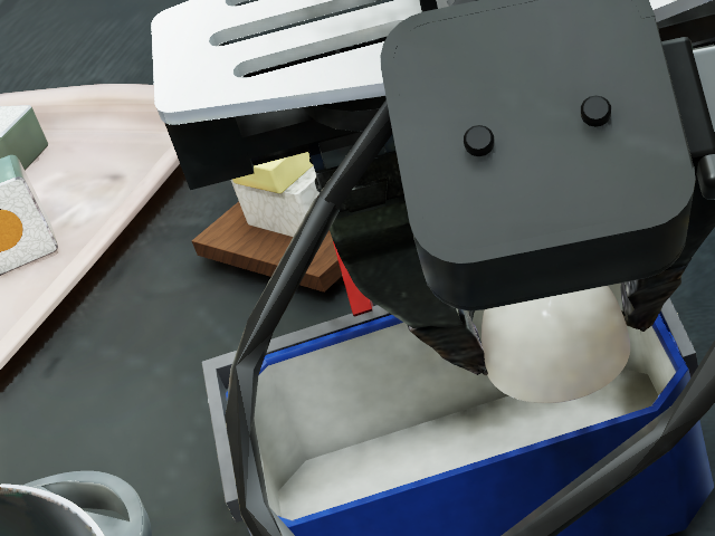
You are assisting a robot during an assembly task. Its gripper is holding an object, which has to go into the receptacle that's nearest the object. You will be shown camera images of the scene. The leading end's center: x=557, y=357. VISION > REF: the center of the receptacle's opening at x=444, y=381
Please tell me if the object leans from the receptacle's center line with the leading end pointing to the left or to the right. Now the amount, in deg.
3 degrees left
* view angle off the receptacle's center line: 52 degrees

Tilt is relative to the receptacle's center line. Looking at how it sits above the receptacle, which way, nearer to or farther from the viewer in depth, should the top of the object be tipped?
Away from the viewer

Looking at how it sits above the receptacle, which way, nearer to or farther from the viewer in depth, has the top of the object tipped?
Toward the viewer
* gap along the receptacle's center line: 2.7 mm
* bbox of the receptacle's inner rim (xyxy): [231, 248, 689, 531]
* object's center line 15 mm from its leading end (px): x=549, y=314
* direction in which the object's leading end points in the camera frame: [0.22, 0.79, 0.57]

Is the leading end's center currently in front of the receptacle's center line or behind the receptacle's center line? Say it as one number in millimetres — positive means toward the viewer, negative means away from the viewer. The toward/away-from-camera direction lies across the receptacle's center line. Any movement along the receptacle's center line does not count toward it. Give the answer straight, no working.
7.6

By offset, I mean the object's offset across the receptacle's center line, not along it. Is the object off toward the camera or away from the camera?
toward the camera

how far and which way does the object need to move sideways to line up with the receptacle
31.0 mm left

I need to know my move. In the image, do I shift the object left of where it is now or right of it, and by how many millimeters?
Left of it, 31.0 mm
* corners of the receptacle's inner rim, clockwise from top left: x=231, y=370, x=613, y=248, x=689, y=392, x=252, y=531
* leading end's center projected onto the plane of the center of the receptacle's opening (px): x=559, y=365
